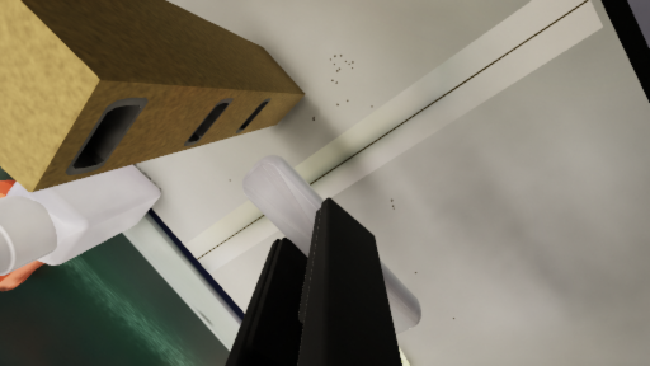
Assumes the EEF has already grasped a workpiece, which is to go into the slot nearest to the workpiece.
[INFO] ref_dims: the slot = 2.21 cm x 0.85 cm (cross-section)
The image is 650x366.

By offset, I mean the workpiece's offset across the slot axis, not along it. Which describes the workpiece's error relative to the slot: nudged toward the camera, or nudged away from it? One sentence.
It's nudged toward the camera.
